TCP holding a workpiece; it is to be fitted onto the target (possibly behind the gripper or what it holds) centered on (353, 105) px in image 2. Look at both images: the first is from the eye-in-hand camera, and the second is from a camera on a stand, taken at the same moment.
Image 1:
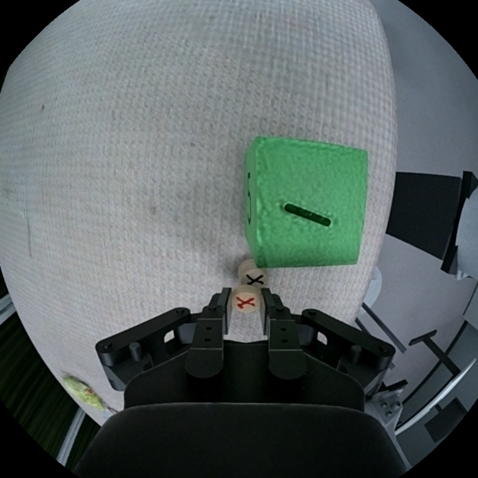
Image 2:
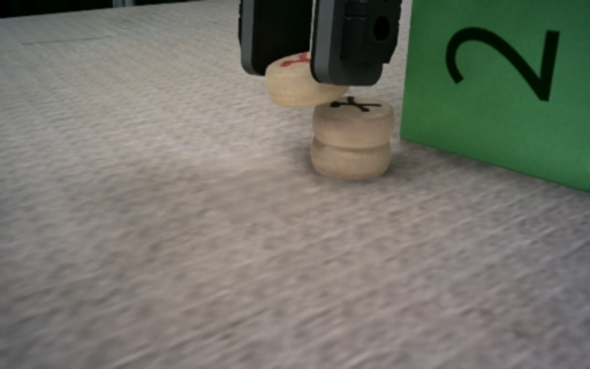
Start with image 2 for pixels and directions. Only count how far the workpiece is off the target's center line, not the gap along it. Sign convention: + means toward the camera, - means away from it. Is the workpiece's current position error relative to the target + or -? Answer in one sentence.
The error is +.
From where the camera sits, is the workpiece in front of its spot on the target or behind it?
in front
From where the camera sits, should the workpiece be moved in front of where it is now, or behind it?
behind
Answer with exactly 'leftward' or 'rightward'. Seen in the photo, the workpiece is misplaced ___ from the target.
leftward
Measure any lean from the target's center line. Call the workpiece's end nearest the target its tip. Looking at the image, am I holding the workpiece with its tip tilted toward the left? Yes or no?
No
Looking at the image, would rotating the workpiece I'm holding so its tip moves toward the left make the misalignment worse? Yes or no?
No
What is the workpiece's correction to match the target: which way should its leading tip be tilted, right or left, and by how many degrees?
Left, 9 degrees
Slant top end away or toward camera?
away
